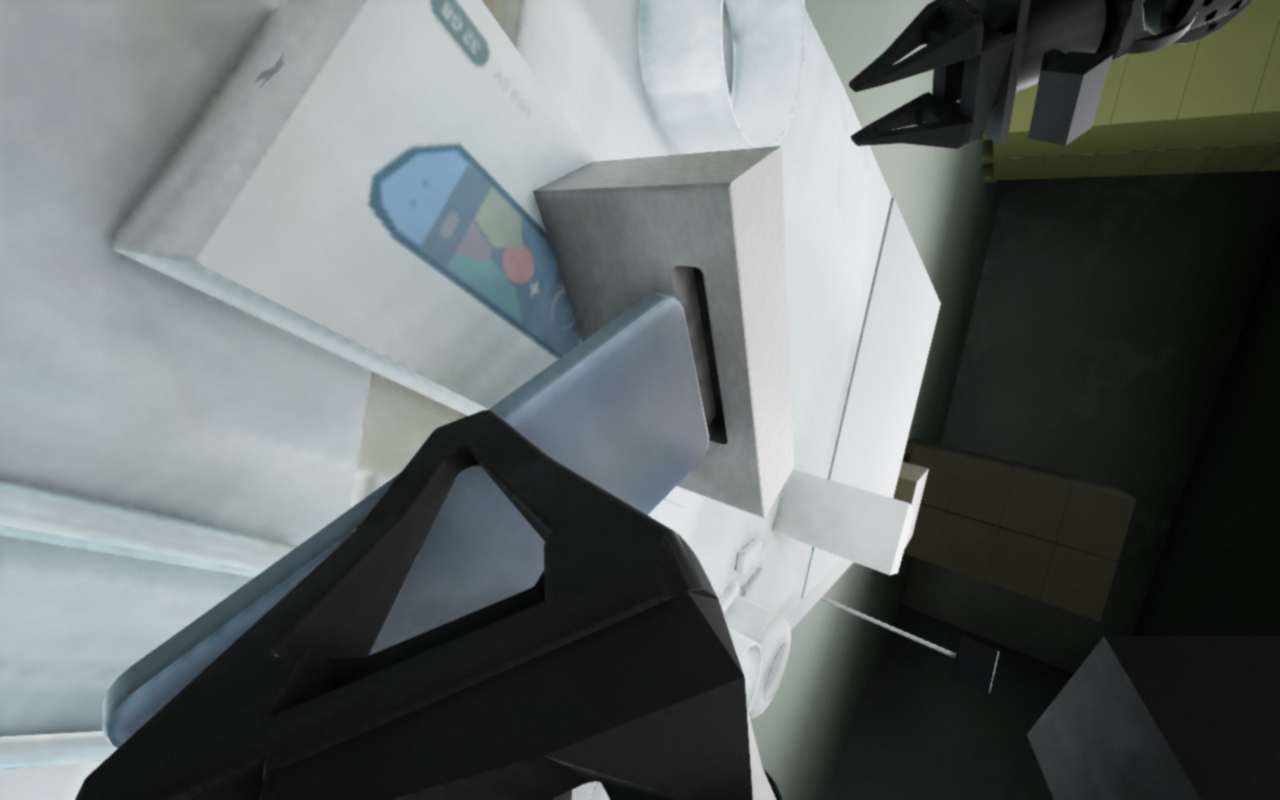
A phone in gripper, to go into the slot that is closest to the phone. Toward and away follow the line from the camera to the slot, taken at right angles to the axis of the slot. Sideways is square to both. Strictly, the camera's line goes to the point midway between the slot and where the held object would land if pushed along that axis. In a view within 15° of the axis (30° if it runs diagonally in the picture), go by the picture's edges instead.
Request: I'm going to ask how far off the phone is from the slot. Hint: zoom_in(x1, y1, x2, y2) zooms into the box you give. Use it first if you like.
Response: zoom_in(90, 30, 860, 800)
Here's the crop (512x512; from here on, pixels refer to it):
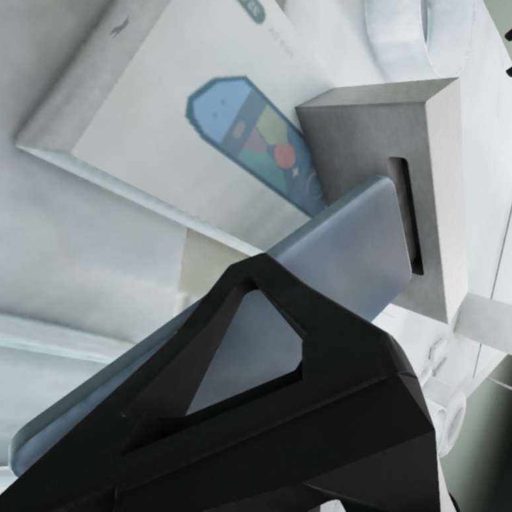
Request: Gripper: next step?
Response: Swing the phone's tail end 6° right and 8° closer to the camera, pivoting on its leading end. Then guide it straight in.
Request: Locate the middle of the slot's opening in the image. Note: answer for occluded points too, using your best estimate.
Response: [406, 222]
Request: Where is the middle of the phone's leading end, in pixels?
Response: [399, 229]
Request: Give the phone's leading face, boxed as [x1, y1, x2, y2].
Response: [384, 177, 412, 272]
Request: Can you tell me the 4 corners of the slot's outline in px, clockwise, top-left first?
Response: [385, 156], [406, 157], [424, 276], [406, 271]
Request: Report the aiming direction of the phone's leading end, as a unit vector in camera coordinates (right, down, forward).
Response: [0.68, -0.58, 0.45]
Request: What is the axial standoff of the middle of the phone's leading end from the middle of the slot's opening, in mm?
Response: 6.8 mm
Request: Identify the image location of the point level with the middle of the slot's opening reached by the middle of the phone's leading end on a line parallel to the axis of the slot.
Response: [406, 222]
